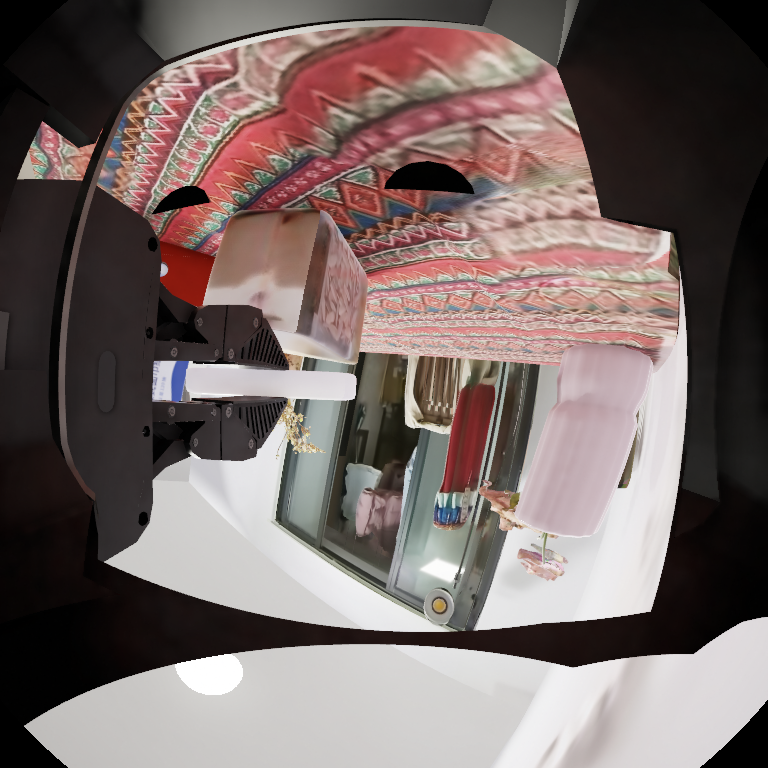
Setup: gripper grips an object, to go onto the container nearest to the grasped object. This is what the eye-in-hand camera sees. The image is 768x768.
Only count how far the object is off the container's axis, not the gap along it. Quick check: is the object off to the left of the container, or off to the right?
It's off to the left.

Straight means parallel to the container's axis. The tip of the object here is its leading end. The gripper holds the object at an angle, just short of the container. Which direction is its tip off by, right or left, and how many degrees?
Left, 10 degrees

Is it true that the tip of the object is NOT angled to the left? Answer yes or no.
no

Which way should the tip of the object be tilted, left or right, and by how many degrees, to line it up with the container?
Right, 10 degrees
